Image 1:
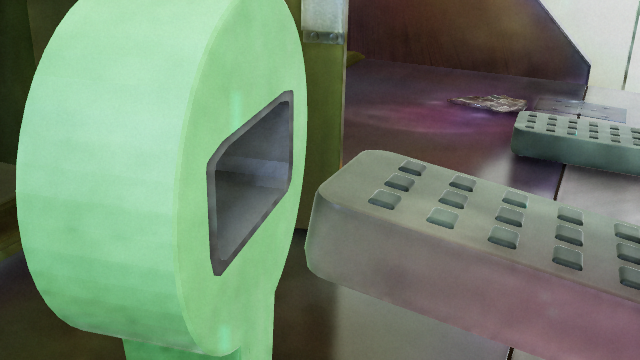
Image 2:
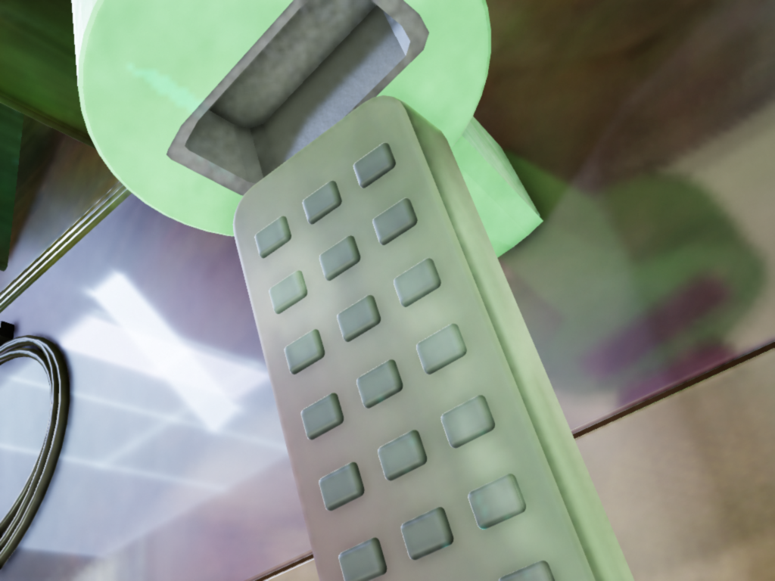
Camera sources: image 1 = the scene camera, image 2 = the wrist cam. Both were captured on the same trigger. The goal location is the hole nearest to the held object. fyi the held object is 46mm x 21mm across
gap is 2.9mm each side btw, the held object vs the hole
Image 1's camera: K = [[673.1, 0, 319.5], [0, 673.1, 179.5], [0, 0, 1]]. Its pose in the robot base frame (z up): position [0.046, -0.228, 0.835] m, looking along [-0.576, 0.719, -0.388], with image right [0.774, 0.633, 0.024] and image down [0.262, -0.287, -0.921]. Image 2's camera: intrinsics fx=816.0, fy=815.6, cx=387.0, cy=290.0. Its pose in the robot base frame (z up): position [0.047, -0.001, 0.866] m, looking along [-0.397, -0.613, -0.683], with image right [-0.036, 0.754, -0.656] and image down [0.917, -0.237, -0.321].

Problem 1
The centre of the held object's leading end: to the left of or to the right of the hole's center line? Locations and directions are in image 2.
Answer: Right
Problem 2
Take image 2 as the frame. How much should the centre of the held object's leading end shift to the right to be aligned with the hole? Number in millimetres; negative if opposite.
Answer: -2.0
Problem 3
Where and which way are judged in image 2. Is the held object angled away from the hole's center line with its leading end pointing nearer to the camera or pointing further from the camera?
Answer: Nearer
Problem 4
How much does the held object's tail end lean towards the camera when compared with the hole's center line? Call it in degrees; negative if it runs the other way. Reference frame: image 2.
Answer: -10
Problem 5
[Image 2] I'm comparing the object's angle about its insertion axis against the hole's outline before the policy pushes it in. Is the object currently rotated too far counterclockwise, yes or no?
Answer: No.
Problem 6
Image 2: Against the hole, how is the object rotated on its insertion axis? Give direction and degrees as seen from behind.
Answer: Clockwise 4°
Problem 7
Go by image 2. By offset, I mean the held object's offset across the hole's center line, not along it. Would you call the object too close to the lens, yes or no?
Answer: No
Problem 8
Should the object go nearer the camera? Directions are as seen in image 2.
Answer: Yes
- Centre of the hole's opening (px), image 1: x=257, y=172
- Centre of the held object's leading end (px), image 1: x=333, y=200
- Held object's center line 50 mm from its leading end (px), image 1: x=538, y=267
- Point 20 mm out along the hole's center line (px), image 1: x=335, y=182
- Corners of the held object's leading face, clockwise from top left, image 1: x=311, y=189, x=365, y=146, x=351, y=209, x=296, y=264
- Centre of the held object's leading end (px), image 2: x=332, y=161
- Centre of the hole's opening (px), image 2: x=297, y=93
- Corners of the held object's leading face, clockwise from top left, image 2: x=234, y=196, x=379, y=86, x=430, y=126, x=292, y=223
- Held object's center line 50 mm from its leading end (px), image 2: x=402, y=372
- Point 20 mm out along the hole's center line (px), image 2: x=318, y=150
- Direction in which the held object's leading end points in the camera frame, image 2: [-0.29, -0.84, 0.46]
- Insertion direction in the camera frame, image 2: [-0.28, -0.74, 0.61]
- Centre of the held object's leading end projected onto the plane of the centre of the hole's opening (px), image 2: x=311, y=104
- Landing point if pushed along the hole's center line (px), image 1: x=257, y=190
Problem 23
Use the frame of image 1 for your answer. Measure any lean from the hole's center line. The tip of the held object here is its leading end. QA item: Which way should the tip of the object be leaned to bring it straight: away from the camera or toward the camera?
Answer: The tip should be leaned 2° toward the camera.
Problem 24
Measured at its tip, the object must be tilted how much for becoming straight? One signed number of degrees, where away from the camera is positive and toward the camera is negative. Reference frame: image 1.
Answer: -2°
